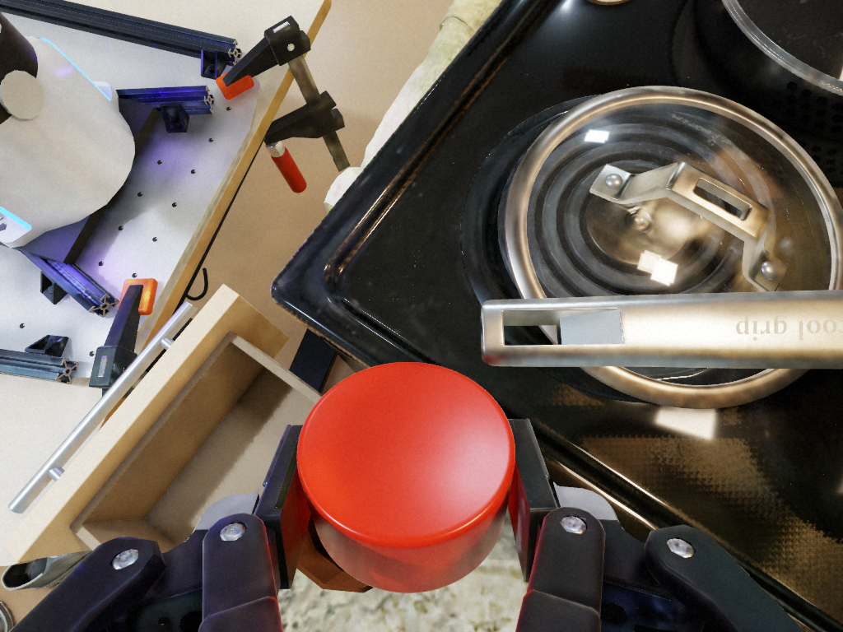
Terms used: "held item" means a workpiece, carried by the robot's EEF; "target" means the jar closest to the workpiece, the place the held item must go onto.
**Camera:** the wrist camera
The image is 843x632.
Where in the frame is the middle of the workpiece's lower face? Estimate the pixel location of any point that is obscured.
(409, 494)
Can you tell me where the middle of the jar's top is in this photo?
(351, 507)
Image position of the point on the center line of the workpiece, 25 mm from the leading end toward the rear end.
(406, 447)
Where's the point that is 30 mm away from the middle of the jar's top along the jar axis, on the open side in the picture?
(327, 511)
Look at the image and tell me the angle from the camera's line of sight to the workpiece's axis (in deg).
28°
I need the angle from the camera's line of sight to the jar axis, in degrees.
12°
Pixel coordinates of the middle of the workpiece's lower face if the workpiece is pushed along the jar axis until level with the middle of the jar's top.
(414, 494)
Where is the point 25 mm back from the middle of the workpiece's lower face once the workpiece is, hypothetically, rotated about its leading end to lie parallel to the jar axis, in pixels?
(399, 496)
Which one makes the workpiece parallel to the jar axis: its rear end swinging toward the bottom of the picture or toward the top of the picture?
Down
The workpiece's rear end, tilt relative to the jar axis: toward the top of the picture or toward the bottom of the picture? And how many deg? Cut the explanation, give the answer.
Up, 28°
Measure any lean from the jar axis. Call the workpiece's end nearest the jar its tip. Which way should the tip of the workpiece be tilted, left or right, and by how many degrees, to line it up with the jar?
Right, 3 degrees
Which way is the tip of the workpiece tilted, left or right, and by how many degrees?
Left, 3 degrees
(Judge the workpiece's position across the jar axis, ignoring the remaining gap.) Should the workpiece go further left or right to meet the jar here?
left
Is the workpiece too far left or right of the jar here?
right
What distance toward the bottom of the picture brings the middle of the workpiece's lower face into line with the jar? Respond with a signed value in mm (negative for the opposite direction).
3.9
